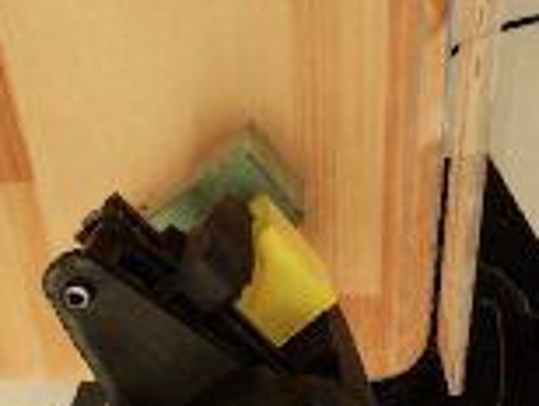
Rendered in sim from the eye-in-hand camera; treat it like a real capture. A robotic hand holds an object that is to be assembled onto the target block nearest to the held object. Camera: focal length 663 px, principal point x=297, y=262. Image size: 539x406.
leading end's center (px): x=256, y=255
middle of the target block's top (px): x=198, y=240
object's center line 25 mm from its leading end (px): x=265, y=290
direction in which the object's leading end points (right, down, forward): [-0.15, -0.39, 0.91]
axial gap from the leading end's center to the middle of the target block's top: 4 mm
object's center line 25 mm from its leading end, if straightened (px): x=247, y=300
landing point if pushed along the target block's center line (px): x=257, y=250

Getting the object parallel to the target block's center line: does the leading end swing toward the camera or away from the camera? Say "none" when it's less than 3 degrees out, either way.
toward

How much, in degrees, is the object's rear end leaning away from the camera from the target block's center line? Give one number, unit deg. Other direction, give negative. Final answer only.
-9.7

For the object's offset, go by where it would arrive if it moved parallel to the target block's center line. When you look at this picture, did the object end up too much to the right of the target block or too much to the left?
right

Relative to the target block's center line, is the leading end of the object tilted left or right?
left

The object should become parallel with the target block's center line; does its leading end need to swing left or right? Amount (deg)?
right, 8.8 degrees
